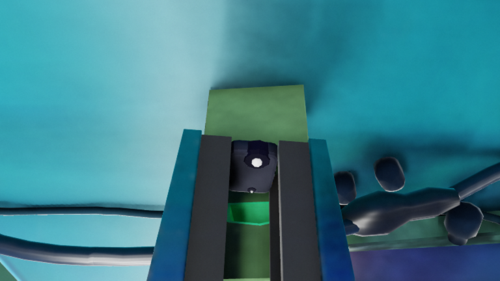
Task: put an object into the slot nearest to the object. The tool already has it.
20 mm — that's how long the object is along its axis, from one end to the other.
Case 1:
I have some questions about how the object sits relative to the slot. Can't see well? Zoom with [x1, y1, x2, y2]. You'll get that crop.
[180, 110, 310, 240]
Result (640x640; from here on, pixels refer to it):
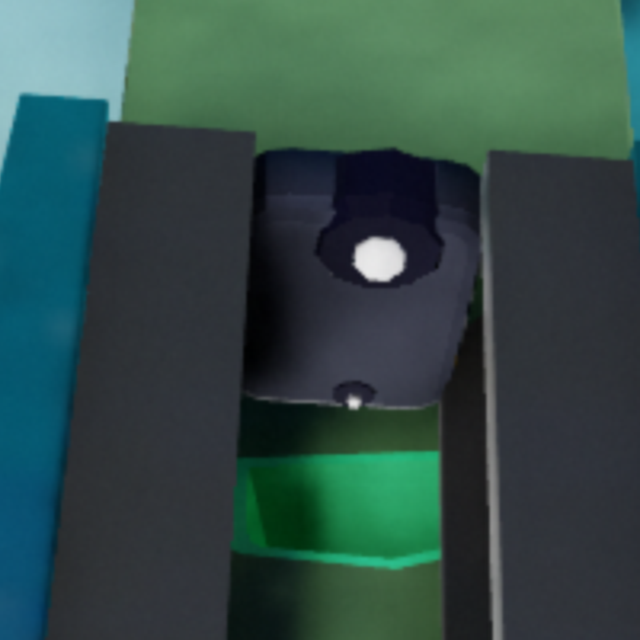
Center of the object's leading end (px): [334, 384]
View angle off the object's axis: 33.6 degrees
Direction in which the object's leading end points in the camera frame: [-0.10, 0.63, 0.77]
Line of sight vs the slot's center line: 31.8 degrees
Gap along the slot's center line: 0.5 cm
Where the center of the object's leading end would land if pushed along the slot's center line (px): [343, 436]
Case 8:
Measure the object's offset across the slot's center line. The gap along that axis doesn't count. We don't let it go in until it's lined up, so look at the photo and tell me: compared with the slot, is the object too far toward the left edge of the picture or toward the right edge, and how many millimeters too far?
Toward the left edge, 1 mm
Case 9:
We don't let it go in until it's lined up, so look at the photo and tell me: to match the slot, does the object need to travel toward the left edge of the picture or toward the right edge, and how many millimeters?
Toward the right edge, 1 mm
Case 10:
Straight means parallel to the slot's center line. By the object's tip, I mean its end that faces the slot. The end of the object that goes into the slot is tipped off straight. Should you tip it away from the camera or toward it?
toward
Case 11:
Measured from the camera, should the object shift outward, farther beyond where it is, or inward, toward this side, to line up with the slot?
Inward
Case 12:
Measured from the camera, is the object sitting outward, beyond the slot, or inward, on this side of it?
Outward
